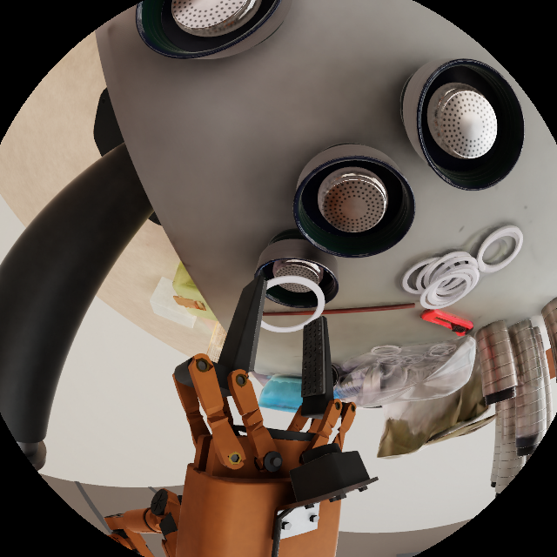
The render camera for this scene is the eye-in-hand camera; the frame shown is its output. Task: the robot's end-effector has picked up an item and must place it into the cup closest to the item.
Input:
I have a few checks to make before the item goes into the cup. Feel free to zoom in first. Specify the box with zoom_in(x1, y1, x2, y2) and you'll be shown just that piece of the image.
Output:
zoom_in(220, 220, 400, 400)
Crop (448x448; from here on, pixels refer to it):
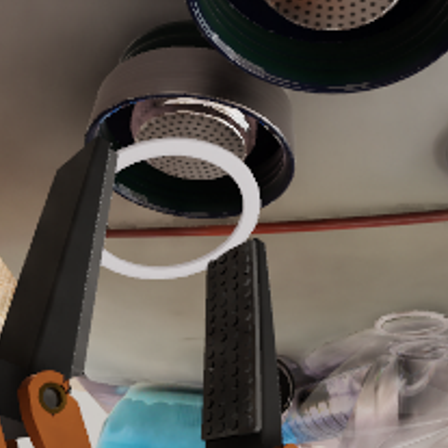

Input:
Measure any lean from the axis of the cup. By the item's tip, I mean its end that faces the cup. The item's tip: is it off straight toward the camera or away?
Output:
Away, by 19°.

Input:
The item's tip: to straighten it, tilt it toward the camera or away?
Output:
Toward, by 19°.

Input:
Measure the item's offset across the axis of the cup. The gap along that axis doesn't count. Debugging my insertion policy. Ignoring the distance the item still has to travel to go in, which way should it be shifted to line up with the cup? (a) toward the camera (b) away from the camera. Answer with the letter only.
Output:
a

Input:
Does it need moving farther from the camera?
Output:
No.

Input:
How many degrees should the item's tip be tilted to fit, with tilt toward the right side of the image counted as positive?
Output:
13°

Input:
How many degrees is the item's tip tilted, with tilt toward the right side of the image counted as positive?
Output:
-13°

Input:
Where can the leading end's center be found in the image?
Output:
(166, 214)

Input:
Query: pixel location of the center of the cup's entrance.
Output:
(187, 166)

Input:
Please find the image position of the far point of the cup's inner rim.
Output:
(178, 215)

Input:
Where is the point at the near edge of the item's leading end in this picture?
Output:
(170, 136)

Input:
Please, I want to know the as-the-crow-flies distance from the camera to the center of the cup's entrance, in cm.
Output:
16.9 cm

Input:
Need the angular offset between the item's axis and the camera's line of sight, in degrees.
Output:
44°

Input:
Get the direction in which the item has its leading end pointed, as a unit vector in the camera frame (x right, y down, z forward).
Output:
[-0.08, -0.59, 0.81]

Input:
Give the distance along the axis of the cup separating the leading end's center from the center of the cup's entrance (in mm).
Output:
16 mm

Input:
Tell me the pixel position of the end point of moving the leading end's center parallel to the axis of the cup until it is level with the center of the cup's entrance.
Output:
(173, 171)
